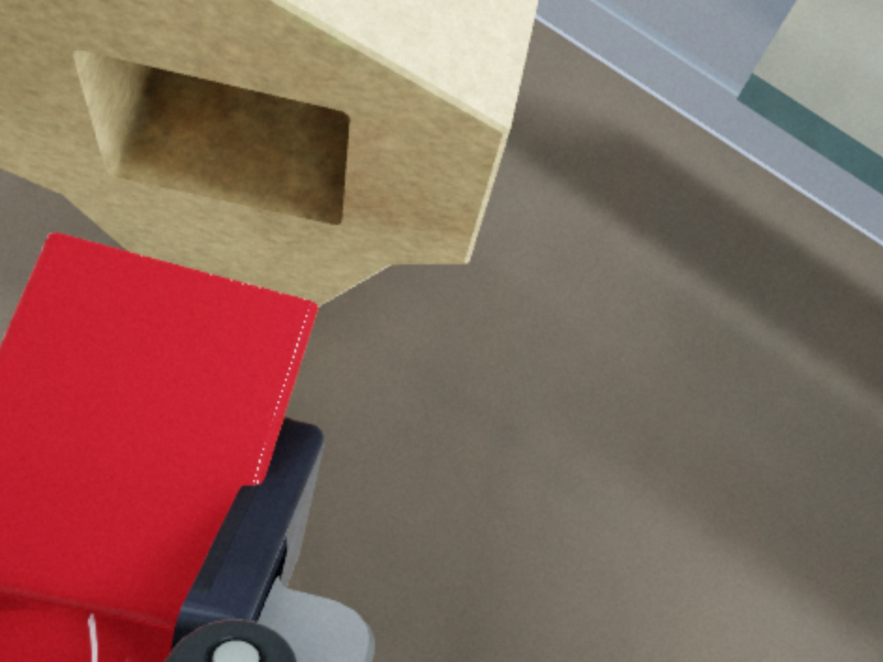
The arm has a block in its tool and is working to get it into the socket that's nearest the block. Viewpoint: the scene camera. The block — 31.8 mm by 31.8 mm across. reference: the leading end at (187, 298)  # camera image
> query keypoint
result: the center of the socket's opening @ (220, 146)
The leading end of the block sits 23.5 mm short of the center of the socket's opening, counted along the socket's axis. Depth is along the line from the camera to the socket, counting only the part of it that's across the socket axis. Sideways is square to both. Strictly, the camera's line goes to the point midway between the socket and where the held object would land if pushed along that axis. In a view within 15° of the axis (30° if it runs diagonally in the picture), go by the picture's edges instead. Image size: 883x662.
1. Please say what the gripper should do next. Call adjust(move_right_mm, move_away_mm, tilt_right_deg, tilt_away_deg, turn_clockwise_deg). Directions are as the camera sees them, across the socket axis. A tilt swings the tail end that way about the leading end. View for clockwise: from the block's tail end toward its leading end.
adjust(-2.7, 2.4, 1, -6, -7)
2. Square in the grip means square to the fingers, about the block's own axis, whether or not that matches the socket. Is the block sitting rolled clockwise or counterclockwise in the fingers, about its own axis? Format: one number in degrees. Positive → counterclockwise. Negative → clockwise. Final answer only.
-7.5
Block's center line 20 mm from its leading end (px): (130, 452)
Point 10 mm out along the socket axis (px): (197, 208)
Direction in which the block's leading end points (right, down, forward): [0.17, -0.88, 0.44]
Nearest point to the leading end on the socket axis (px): (164, 298)
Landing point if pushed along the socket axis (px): (241, 145)
